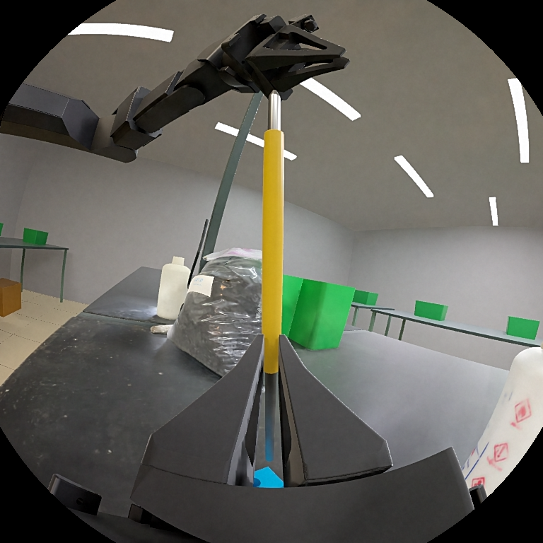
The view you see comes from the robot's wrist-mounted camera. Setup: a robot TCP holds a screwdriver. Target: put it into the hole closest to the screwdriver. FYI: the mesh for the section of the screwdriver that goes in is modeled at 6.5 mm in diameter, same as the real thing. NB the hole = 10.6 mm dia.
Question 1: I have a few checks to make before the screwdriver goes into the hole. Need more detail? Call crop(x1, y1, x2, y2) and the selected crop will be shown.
crop(210, 400, 310, 500)
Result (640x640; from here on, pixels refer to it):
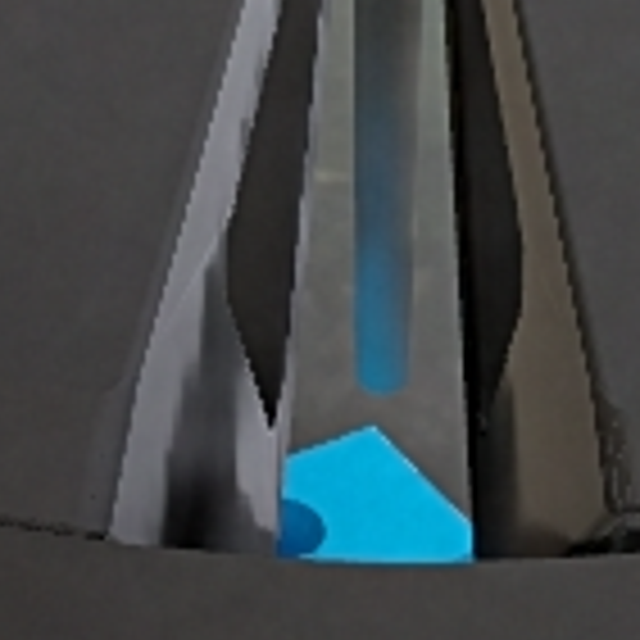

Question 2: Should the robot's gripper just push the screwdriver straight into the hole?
Not yet. Swing the screwdriver's top 8° right and 10° farther from the camera, pivoting on its lower end. Move the screwdriver 0.64 cm left and 1.21 cm closer to the camera. Then push it straight in.
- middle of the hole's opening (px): (283, 527)
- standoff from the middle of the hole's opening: 2.35 cm
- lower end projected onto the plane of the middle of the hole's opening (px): (351, 476)
